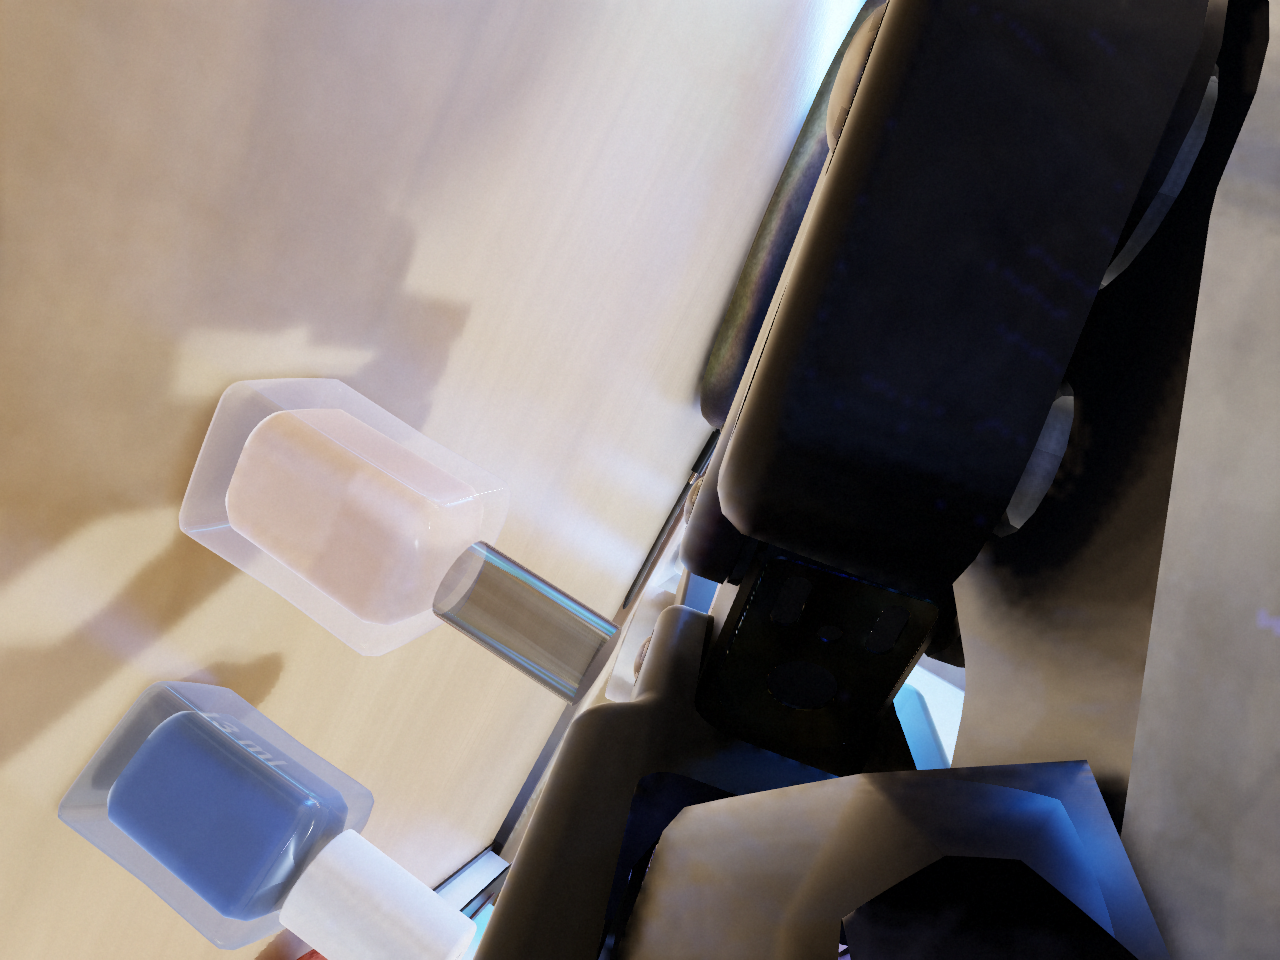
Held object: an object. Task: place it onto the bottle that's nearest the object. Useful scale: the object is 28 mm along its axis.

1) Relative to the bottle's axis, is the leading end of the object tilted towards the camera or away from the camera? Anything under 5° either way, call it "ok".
ok

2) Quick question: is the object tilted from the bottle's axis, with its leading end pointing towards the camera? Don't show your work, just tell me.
Yes

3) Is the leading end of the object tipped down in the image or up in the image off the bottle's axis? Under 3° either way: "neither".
Down

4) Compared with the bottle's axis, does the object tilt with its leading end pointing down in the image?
Yes

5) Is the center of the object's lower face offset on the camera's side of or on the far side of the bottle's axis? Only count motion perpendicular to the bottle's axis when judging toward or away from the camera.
Camera's side
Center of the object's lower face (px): [627, 640]
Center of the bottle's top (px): [597, 666]
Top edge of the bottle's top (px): [622, 627]
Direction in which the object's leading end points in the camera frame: [-0.93, -0.35, 0.13]
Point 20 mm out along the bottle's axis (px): [716, 743]
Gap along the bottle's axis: 2.0 mm
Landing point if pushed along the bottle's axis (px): [615, 632]
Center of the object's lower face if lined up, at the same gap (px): [609, 674]
